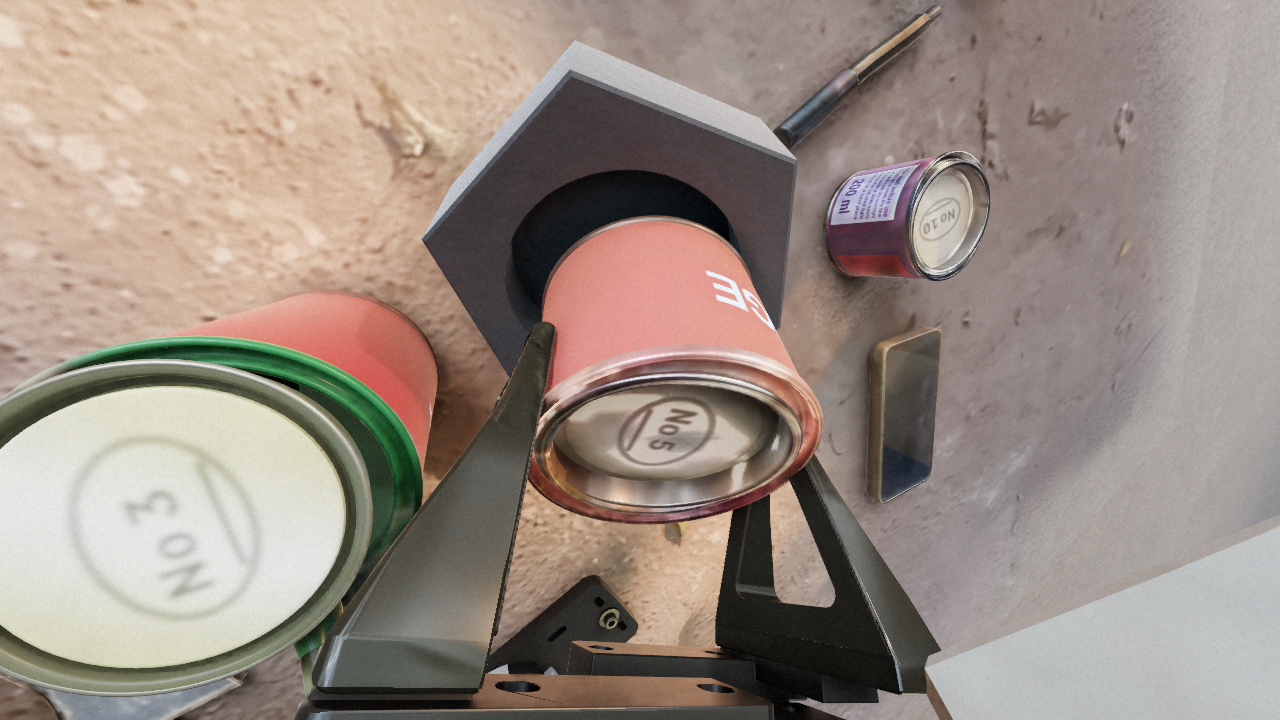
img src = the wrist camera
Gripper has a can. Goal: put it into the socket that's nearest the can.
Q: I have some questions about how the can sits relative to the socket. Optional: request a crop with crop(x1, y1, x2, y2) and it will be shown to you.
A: crop(400, 60, 860, 520)
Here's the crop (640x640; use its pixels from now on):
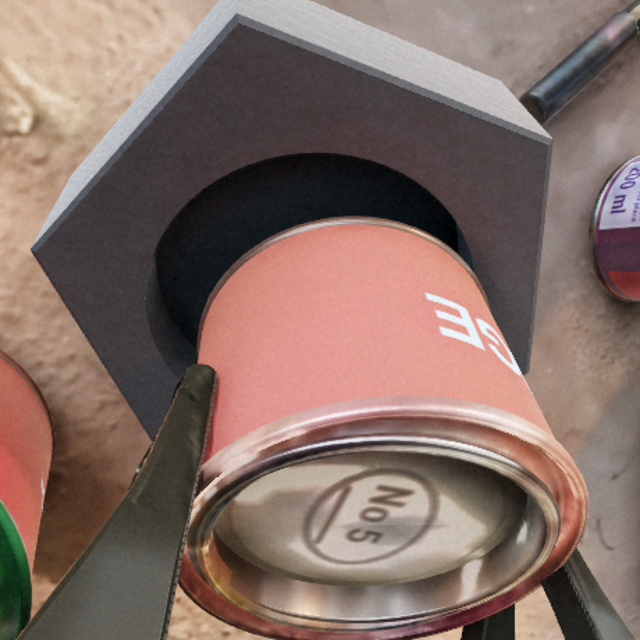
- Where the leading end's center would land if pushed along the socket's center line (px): (344, 351)
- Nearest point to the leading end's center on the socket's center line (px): (314, 325)
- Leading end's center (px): (345, 356)
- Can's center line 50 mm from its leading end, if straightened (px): (366, 507)
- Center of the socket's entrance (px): (313, 320)
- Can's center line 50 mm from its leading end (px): (363, 501)

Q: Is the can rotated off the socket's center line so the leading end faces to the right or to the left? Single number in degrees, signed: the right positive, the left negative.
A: 0.8

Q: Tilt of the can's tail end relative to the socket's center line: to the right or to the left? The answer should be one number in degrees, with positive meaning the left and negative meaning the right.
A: 0.8
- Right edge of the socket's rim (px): (476, 301)

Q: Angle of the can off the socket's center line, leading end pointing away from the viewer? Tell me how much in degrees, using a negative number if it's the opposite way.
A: 2.5

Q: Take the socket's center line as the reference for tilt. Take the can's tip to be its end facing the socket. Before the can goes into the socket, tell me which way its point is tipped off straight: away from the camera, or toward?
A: Away

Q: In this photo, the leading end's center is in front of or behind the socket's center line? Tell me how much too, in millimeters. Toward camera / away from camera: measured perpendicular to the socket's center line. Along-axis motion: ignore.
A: Behind, 12 mm

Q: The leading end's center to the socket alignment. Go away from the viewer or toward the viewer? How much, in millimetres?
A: Toward, 12 mm
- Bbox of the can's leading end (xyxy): [197, 215, 489, 454]
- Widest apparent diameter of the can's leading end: 294 px
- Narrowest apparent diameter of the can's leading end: 237 px
